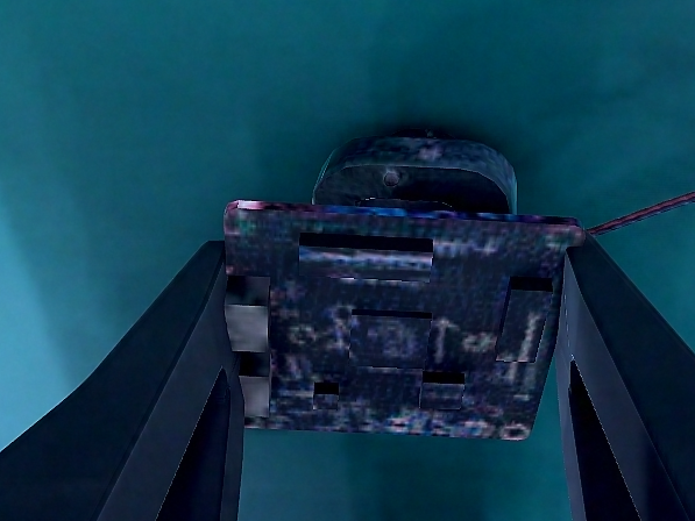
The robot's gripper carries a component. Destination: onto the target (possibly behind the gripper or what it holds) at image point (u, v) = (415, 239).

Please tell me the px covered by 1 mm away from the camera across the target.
5.8

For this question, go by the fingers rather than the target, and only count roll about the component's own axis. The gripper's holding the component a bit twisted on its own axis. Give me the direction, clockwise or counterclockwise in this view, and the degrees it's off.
Clockwise, 6.5°

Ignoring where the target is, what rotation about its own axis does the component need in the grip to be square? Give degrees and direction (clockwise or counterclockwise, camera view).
6.5° counterclockwise

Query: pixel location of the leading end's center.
(393, 324)

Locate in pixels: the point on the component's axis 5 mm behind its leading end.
(393, 357)

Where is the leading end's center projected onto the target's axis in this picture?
(394, 324)

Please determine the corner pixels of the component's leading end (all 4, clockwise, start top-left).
(224, 195), (586, 213), (527, 428), (236, 415)

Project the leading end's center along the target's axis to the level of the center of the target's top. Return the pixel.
(414, 240)

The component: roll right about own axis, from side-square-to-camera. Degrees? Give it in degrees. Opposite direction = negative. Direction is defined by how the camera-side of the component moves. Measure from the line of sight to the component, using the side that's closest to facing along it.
4.3

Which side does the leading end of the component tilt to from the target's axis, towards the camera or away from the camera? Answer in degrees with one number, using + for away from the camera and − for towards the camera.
-0.6

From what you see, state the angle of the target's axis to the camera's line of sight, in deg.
42.1

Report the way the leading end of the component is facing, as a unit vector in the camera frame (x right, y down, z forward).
[0.01, -0.72, 0.69]

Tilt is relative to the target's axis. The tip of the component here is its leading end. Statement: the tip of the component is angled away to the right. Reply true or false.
false

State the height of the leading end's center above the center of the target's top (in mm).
15.2
